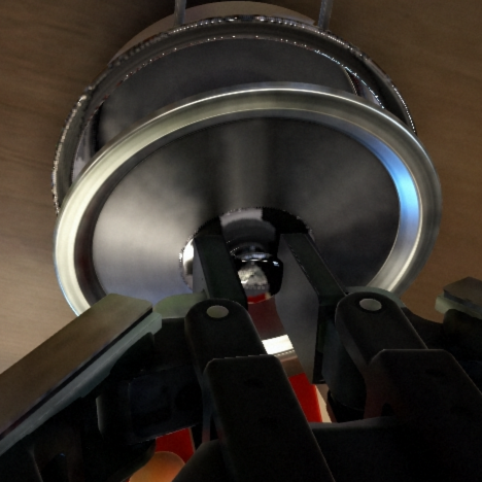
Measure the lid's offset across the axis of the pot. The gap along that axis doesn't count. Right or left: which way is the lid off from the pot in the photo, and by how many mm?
Right, 1.6 mm

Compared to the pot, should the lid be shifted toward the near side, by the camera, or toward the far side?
Toward the near side, 4.1 mm.

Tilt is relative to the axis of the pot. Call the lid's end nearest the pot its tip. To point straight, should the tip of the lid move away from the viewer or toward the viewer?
away

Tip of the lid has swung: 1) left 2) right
1

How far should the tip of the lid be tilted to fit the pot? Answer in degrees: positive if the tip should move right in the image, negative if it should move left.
+4°
